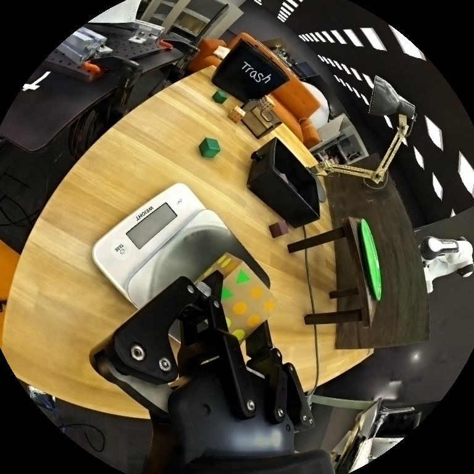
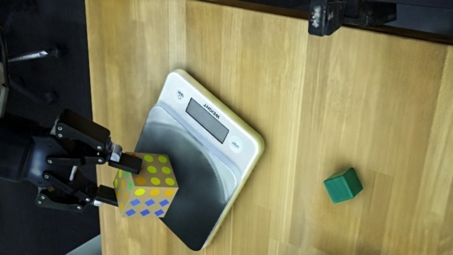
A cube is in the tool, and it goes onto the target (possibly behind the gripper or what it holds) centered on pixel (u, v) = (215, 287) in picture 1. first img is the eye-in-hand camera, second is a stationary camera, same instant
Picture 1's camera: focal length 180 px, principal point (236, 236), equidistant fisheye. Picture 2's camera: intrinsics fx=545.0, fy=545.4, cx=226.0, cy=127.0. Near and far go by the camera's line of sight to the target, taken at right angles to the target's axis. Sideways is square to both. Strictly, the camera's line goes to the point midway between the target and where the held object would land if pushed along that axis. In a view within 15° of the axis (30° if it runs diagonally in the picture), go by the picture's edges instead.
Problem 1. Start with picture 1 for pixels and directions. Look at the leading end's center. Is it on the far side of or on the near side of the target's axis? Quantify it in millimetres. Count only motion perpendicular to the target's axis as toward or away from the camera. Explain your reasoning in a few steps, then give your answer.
Picture 1: leading end at (224, 287), target at (215, 287)
Picture 2: leading end at (165, 185), target at (175, 180)
Let g be the gap along the axis, d the offset away from picture 1's camera, and s the offset downward in picture 1
s ≈ 1.3 mm
In picture 1 it looks 9.6 mm out along the axis: 0.54 g + 0.84 d = 9.6
In picture 2 it looks 13.7 mm out along the axis: 0.76 g + 0.2 d + 0.62 s = 13.7
Solving: g = 16.8 mm, d = 0.6 mm
Final answer: 0.6 mm to the far side
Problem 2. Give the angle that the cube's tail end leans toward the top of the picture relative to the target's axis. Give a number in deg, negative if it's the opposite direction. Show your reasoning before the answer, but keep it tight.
Leading end at (224, 287)
50 mm back along its center line: (238, 305)
If it were straight, that would be at (257, 283)
The difference has a component of 19.0 px toward the bottom of the picture
At about 1.15 px/mm, that's 19.0 / 1.15 = 16.5 mm
Its tail end leans asin(16.5 / 50) = 19° that way, so its leading end points toward the top of the picture
Final answer: -19
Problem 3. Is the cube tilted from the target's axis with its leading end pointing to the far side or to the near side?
Far side
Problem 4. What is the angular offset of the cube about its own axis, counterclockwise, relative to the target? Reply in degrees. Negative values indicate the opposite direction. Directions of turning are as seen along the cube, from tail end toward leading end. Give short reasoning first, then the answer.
Across its leading end, its midline runs from (206, 304) to (242, 270)
Matched to the target, that would run from (206, 304) to (242, 270)
So it's rolled about 0°
Final answer: 0
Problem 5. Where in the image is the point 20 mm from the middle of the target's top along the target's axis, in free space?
(225, 286)
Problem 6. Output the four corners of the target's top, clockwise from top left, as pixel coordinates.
(119, 289), (208, 203), (273, 281), (226, 371)
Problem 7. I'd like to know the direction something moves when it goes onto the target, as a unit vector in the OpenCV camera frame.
[-0.63, 0.28, 0.72]
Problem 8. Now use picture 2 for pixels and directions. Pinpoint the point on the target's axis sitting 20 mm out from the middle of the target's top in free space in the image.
(164, 186)
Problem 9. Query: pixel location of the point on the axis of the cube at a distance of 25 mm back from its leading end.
(147, 185)
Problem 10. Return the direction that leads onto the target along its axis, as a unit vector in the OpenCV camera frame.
[0.60, -0.30, 0.74]
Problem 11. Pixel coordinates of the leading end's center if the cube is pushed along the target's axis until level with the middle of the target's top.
(174, 180)
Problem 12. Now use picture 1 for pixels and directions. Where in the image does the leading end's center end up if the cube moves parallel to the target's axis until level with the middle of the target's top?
(216, 288)
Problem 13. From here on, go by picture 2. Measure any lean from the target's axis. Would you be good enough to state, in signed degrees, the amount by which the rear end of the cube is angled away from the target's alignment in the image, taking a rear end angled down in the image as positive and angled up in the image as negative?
-28°
